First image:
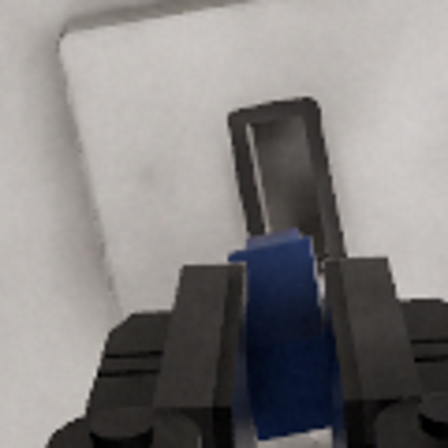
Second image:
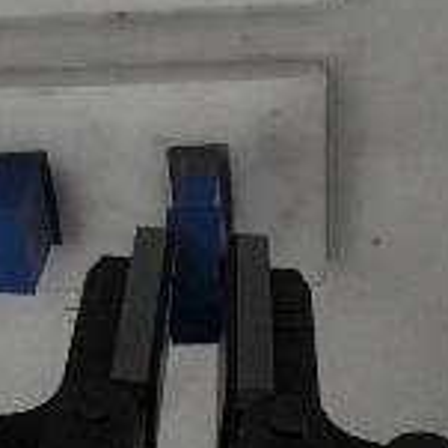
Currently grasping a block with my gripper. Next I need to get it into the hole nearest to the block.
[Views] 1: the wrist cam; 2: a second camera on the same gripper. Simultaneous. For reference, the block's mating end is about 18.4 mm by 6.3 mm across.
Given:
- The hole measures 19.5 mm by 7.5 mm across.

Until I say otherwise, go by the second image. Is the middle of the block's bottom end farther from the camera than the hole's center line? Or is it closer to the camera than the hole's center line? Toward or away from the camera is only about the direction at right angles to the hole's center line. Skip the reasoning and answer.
closer
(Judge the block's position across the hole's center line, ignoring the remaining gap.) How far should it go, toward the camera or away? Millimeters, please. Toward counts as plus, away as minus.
-8.5 mm
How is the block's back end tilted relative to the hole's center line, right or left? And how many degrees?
left, 1°
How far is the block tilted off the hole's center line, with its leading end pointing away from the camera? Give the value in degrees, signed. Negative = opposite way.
-5
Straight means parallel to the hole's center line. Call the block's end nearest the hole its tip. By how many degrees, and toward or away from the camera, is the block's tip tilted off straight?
5 degrees, toward the camera.
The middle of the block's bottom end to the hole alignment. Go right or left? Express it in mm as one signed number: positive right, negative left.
-0.6
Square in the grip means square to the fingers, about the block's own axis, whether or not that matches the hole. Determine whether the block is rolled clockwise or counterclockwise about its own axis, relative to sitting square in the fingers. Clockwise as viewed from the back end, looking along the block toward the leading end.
counterclockwise
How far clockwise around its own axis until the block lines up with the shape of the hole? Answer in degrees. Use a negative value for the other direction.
2
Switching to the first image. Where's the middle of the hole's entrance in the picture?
(287, 192)
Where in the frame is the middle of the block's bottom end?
(287, 307)
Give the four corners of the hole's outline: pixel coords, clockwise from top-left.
(244, 124), (303, 114), (329, 258), (271, 268)
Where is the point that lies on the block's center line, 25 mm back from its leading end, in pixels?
(290, 382)
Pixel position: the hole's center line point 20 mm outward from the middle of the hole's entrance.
(288, 247)
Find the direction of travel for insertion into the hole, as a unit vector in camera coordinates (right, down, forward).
[-0.01, -0.26, 0.96]
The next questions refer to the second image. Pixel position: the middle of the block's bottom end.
(203, 214)
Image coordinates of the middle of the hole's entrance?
(201, 196)
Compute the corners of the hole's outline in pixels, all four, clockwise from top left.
(179, 155), (218, 154), (223, 234), (186, 235)
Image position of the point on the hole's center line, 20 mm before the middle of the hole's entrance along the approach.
(197, 261)
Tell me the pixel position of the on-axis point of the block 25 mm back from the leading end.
(195, 317)
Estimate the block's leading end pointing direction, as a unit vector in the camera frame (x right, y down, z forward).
[0.07, -0.53, 0.84]
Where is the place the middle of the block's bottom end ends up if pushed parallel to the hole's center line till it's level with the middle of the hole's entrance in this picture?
(207, 161)
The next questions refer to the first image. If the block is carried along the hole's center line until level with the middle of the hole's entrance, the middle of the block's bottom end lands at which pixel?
(286, 255)
